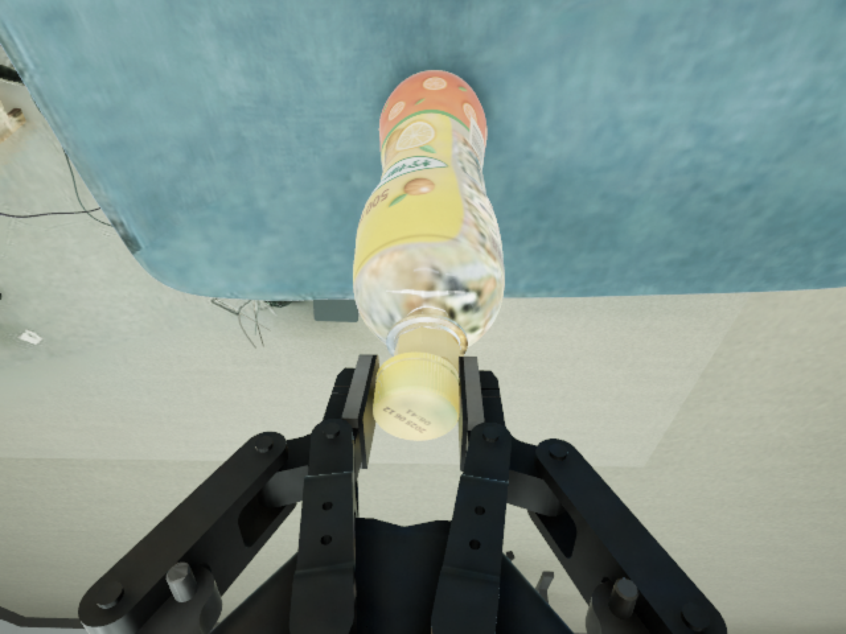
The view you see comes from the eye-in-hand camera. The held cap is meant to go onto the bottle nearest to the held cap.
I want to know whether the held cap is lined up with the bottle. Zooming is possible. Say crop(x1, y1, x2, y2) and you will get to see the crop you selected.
crop(350, 310, 490, 450)
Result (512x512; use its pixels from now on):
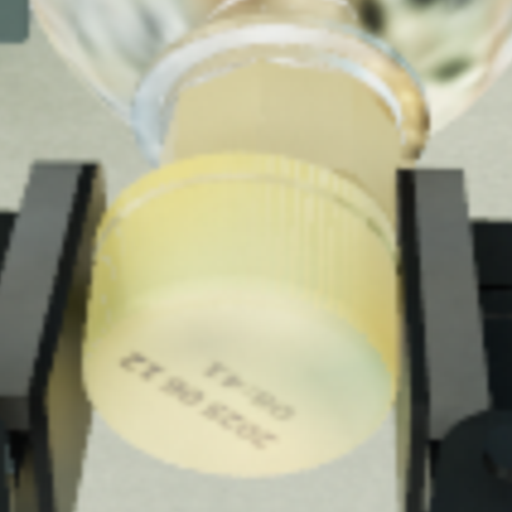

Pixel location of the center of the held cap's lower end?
(247, 256)

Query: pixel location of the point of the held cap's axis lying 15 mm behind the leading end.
(239, 376)

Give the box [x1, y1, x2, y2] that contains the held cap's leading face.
[95, 150, 399, 350]

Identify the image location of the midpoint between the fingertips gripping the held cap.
(246, 274)

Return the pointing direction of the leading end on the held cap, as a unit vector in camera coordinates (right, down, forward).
[0.04, -0.67, 0.74]

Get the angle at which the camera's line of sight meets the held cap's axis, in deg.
49.4°

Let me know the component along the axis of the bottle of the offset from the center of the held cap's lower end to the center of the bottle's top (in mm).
2.5 mm

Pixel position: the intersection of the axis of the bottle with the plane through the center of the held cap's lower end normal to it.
(276, 255)

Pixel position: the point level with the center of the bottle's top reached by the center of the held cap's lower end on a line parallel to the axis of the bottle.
(248, 236)

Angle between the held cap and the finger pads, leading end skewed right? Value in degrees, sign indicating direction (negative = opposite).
0.1

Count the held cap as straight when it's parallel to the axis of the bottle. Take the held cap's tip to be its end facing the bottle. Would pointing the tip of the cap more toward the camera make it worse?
No

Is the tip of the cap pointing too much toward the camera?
No
